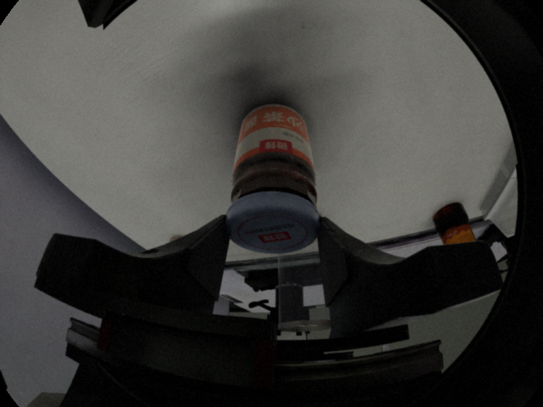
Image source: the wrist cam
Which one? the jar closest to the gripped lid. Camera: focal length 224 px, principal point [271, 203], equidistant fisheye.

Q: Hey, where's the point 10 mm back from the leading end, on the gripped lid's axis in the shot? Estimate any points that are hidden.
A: [272, 233]
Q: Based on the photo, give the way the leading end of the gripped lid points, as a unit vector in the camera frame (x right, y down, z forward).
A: [0.02, -0.80, 0.60]
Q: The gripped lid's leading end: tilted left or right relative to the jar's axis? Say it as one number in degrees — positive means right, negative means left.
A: 1
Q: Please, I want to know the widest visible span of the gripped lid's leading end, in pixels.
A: 93 px
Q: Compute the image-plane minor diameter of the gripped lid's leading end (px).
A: 51 px
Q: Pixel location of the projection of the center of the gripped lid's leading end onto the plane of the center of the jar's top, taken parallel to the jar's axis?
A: [272, 219]
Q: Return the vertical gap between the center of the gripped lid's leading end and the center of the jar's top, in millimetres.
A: 1.0 mm
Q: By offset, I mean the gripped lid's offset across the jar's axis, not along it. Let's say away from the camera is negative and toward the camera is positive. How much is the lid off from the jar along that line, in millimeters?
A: -5.9 mm
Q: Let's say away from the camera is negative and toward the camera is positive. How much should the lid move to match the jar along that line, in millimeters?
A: +5.9 mm
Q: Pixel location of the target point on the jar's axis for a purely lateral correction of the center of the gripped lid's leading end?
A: [273, 215]
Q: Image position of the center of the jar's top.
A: [273, 214]
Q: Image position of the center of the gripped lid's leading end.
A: [272, 220]
